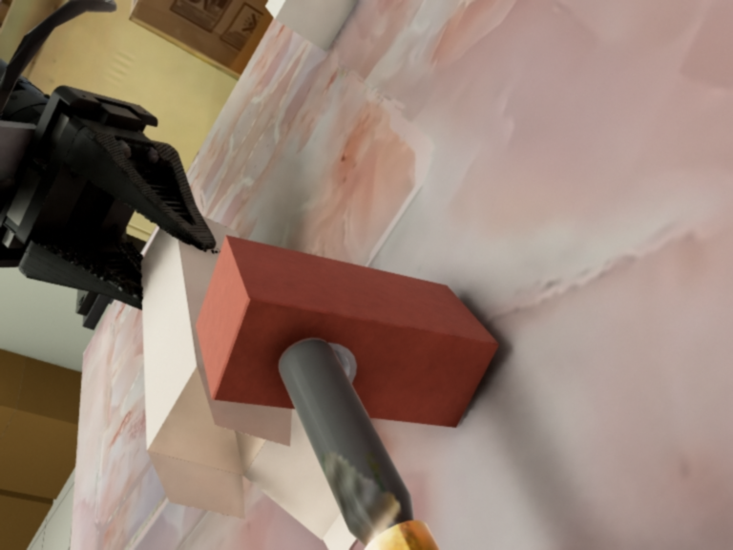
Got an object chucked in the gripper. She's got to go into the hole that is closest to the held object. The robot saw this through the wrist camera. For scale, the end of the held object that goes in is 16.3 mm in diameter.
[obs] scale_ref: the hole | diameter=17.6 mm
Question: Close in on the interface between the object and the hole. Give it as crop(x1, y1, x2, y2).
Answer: crop(170, 280, 440, 550)
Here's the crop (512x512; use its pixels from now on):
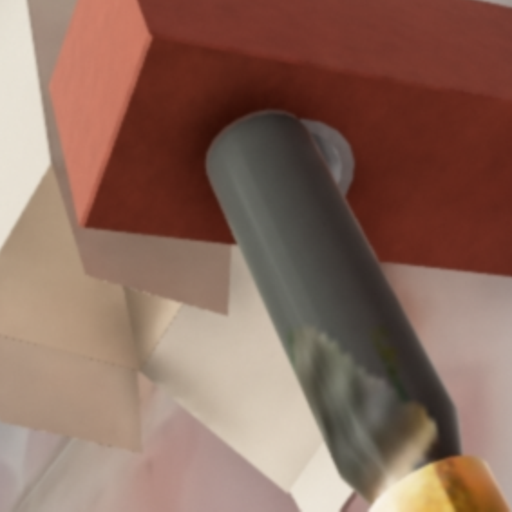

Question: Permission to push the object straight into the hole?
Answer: No. Swing the object's back end 14° nearer to the camera, pivoting on its leading end. Shift the object 2.4 mm to the right and 10.1 mm further from the camera. Then guide it straight in.
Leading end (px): [255, 147]
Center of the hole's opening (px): [287, 179]
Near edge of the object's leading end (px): [241, 115]
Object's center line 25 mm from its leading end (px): [318, 277]
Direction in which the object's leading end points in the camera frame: [-0.40, -0.62, 0.67]
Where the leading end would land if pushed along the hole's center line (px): [251, 138]
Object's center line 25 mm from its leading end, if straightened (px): [301, 253]
